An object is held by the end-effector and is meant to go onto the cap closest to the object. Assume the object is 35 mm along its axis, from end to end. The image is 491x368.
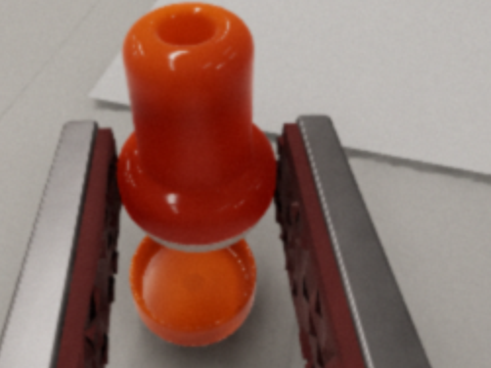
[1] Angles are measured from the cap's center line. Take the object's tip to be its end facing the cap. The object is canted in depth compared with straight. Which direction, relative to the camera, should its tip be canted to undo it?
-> Away from the camera
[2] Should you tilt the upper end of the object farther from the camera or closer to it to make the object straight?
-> closer
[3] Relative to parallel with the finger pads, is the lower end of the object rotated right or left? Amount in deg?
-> 2.5 degrees right
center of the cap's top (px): x=192, y=267
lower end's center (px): x=198, y=201
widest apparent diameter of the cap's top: 128 px
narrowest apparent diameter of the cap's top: 115 px
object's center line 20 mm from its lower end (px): x=192, y=114
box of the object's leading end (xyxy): [135, 155, 262, 256]
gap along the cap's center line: 21 mm
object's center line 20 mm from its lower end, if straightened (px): x=194, y=117
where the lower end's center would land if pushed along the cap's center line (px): x=202, y=266
